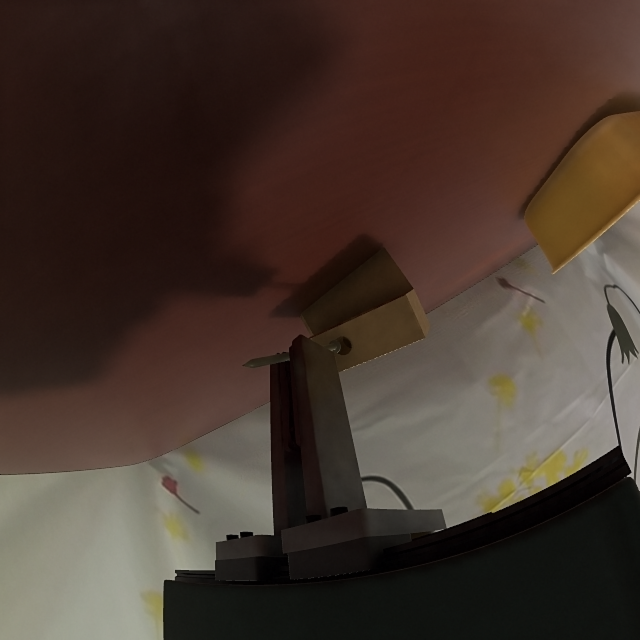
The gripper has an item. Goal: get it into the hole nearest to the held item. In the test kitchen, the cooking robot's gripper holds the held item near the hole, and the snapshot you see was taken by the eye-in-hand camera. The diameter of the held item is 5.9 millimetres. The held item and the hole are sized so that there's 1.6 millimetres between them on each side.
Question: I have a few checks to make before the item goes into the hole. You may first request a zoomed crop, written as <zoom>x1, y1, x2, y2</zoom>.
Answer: <zoom>310, 300, 410, 400</zoom>
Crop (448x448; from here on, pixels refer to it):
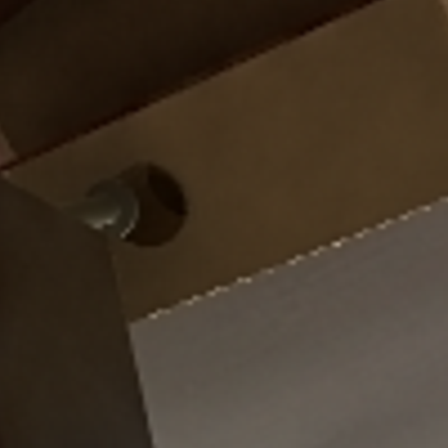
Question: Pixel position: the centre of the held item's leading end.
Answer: (113, 207)
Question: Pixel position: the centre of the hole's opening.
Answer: (145, 205)
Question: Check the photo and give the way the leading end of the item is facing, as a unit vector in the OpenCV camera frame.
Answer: [0.53, -0.04, 0.85]
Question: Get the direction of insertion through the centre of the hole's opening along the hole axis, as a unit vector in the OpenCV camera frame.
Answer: [0.40, -0.18, 0.90]
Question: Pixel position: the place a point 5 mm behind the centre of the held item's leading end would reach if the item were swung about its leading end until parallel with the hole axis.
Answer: (95, 220)
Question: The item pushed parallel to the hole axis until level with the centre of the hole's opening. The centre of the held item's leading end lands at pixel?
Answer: (120, 202)
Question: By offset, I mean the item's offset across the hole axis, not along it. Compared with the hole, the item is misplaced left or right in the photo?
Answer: Left
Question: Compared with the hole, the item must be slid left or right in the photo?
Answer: Right
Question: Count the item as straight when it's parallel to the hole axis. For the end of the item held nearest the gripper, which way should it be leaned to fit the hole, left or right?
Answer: right
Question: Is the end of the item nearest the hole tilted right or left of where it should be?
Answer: right
